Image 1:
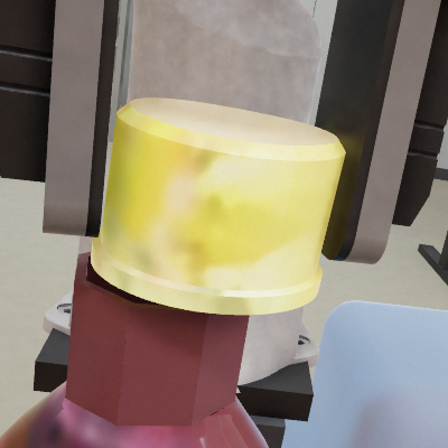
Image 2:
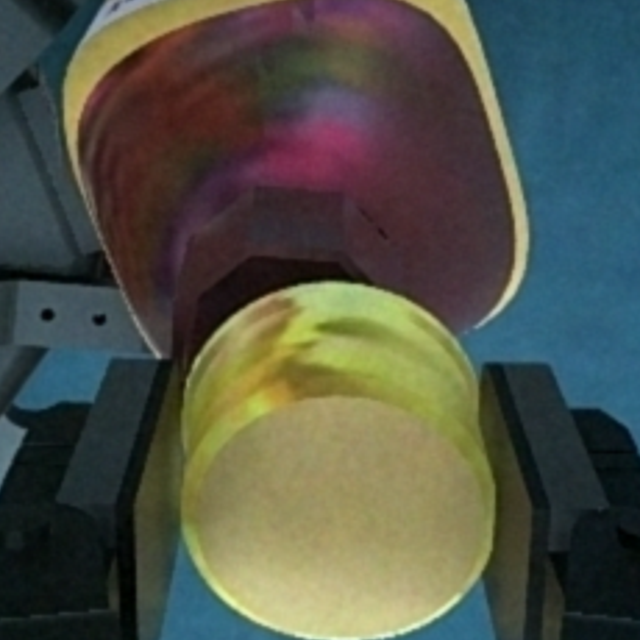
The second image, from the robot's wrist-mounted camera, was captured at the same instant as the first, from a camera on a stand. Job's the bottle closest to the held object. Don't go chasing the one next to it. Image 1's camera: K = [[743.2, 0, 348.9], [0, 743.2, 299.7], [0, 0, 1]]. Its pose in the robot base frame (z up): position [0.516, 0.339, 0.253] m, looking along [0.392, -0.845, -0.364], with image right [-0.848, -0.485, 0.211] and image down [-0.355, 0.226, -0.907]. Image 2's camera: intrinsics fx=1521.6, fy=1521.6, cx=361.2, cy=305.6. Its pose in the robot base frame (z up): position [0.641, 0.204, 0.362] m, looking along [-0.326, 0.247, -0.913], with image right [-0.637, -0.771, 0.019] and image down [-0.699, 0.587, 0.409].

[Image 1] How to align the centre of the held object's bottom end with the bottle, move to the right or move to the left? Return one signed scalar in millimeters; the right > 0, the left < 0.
-6.3
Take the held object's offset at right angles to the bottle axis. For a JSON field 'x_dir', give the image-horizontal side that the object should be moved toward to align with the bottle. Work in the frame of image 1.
left
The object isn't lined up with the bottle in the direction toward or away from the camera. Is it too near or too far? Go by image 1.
Too near
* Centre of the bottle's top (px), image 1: (165, 274)
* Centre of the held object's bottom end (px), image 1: (208, 272)
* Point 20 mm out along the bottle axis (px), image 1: (181, 147)
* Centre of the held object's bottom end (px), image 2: (332, 415)
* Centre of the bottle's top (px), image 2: (286, 353)
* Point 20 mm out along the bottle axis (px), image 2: (280, 440)
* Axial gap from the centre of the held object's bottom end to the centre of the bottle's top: 3.3 mm
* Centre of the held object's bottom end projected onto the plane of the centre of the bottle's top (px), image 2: (332, 401)
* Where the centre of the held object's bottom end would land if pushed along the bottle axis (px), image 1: (205, 292)
